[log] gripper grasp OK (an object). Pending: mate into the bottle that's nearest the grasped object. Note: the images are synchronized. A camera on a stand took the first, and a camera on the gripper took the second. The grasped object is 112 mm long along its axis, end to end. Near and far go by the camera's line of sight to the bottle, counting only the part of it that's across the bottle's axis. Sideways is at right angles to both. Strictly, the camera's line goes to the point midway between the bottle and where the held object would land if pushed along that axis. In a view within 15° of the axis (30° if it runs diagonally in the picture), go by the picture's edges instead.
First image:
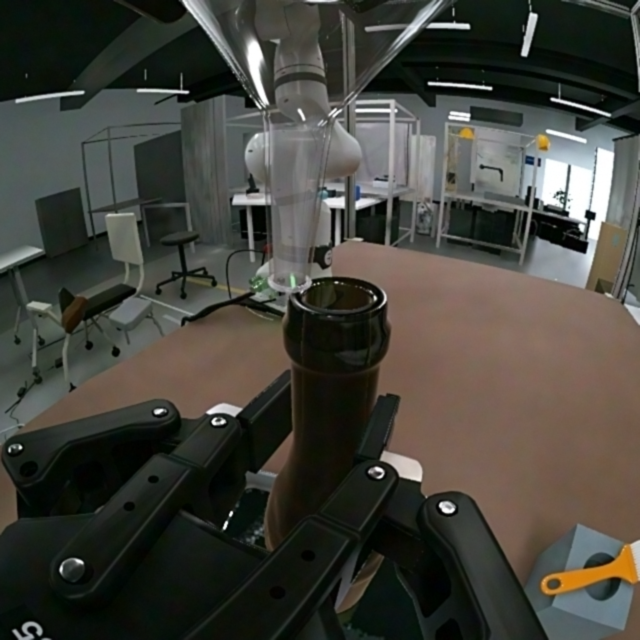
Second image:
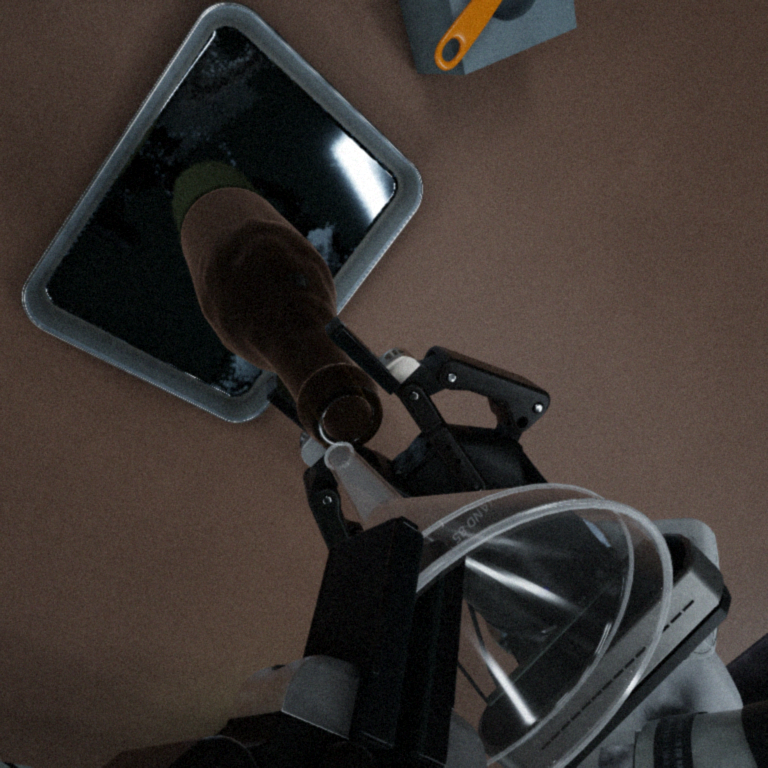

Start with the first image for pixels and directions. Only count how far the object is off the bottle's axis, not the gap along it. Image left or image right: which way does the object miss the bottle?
Image left
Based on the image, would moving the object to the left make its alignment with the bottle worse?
Yes
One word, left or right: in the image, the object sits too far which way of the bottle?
left
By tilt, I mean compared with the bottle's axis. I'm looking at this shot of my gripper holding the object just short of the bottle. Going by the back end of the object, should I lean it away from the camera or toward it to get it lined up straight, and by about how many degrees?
Away from the camera, 3°
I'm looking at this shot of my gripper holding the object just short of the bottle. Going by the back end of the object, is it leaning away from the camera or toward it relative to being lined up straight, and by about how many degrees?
Toward the camera, 3°
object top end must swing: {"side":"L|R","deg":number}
{"side":"L","deg":5}
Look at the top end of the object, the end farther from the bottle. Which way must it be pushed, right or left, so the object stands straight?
Left
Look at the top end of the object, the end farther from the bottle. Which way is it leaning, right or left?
Right
